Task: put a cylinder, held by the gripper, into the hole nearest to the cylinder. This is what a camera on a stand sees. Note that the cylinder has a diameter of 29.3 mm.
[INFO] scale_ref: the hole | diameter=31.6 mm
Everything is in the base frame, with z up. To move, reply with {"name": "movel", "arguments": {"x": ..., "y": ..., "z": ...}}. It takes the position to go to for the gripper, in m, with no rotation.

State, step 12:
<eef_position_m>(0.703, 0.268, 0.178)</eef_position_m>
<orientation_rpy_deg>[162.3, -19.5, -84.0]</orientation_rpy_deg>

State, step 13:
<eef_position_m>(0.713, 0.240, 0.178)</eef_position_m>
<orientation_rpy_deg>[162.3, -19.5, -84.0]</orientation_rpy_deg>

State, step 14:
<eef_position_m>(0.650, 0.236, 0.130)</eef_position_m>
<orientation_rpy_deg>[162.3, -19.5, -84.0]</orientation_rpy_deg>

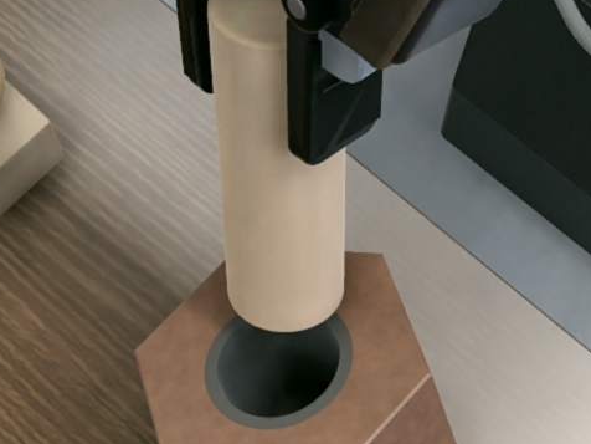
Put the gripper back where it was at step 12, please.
{"name": "movel", "arguments": {"x": 0.703, "y": 0.268, "z": 0.178}}
